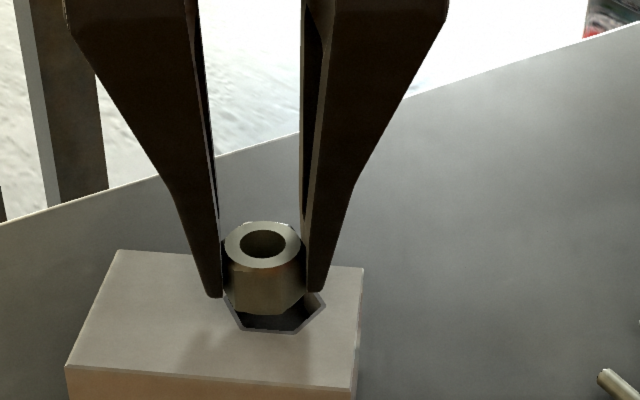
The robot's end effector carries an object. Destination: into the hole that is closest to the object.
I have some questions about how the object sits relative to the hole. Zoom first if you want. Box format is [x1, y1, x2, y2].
[160, 170, 390, 400]
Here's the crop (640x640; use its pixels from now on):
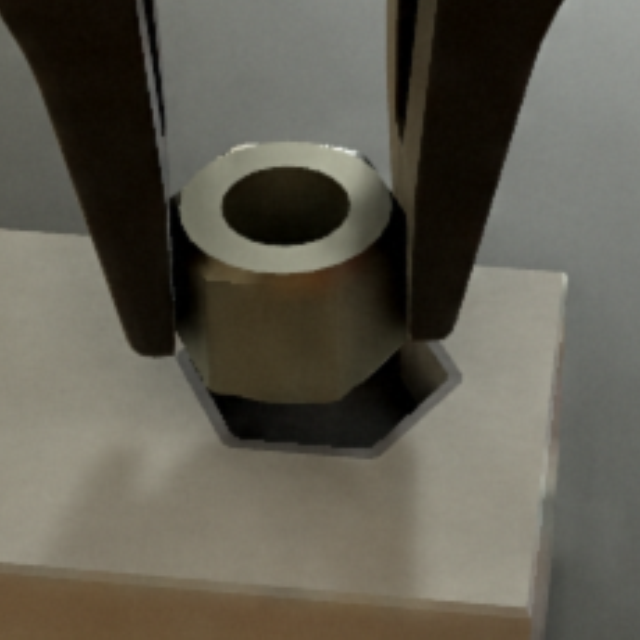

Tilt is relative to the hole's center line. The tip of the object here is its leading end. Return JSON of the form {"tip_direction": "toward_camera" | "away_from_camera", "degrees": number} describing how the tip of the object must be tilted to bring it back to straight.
{"tip_direction": "toward_camera", "degrees": 2}

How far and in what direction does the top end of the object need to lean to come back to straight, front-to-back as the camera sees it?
2° away from the camera

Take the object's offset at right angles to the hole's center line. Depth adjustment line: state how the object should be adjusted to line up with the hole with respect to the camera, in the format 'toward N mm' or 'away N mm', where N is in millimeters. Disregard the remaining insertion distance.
away 1.2 mm

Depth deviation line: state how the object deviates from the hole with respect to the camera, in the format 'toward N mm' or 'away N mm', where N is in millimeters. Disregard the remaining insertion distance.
toward 1.2 mm

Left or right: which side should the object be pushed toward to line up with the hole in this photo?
right

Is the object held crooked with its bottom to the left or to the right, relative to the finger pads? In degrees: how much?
0 deg

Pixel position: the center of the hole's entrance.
(318, 367)

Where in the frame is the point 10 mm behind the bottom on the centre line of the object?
(286, 237)

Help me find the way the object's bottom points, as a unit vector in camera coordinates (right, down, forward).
[-0.01, 0.81, 0.58]

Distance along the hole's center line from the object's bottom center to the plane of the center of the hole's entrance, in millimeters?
4.6 mm

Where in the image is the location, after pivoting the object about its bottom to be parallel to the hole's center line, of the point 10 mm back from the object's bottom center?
(287, 235)

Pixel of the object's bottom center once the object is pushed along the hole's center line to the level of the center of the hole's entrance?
(290, 377)
